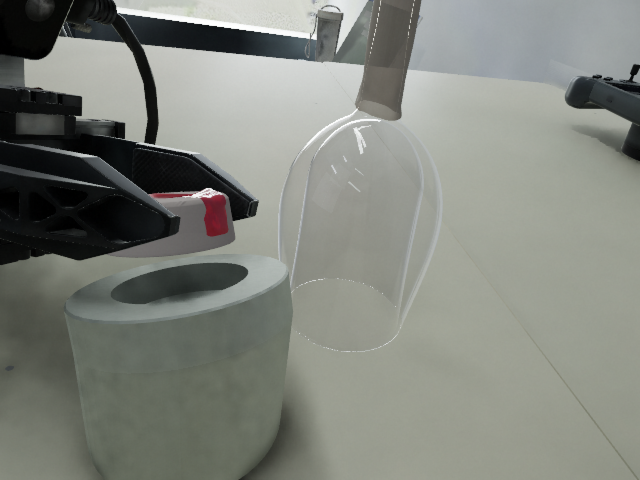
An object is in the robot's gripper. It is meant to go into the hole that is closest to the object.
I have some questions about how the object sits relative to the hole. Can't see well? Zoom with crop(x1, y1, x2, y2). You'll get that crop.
crop(30, 140, 330, 440)
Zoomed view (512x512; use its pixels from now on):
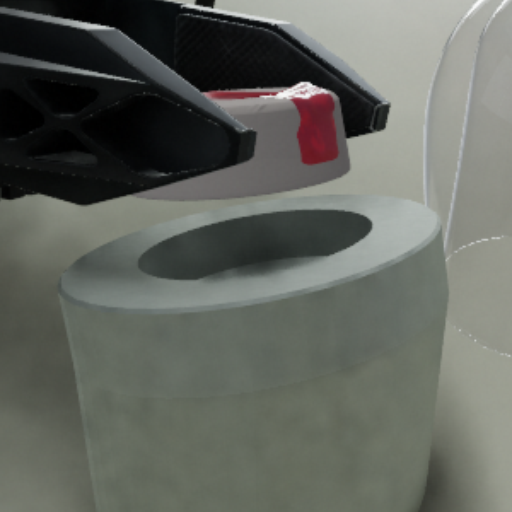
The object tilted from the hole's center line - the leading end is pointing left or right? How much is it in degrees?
3° left
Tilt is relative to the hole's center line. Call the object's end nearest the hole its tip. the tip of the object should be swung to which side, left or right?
right
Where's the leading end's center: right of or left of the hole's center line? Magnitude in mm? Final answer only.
1.4 mm left
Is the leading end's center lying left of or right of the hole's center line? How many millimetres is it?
1.4 mm left
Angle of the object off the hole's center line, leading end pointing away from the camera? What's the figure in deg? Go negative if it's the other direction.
-1
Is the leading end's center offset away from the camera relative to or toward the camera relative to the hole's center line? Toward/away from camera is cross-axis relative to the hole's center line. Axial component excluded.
away
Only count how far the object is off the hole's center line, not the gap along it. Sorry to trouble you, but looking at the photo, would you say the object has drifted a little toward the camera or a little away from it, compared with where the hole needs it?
away
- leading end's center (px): [240, 177]
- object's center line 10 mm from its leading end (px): [234, 123]
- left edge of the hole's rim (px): [136, 261]
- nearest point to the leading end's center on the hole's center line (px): [248, 182]
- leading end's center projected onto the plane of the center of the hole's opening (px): [249, 233]
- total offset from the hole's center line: 6.1 mm
